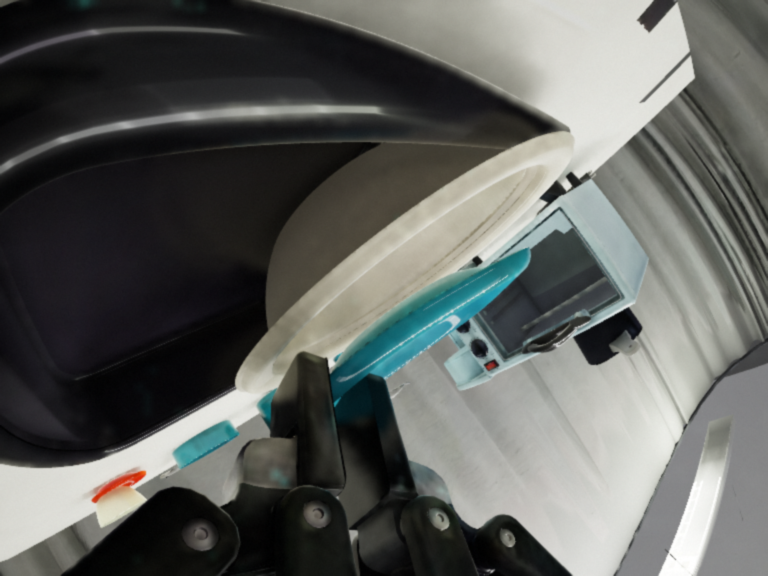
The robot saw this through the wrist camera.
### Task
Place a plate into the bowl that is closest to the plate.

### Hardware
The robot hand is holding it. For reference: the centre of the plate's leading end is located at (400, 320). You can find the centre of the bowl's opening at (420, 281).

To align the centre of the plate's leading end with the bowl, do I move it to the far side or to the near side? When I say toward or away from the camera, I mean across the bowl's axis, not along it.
Far side
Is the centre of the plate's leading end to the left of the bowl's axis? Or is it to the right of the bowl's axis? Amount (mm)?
Left, 14.7 mm
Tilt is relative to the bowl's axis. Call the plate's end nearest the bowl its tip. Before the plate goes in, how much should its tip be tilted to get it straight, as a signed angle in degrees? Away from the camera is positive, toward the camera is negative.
-6°
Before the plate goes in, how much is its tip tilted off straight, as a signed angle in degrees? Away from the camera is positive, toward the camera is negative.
+6°
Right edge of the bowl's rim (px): (549, 184)
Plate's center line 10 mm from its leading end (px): (416, 342)
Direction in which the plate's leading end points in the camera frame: [-0.57, -0.78, 0.26]
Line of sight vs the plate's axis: 81 deg
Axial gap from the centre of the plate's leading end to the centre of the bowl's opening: 8.9 mm
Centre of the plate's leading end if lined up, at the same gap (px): (433, 298)
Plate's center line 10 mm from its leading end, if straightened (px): (417, 342)
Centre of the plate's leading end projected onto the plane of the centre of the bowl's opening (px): (386, 300)
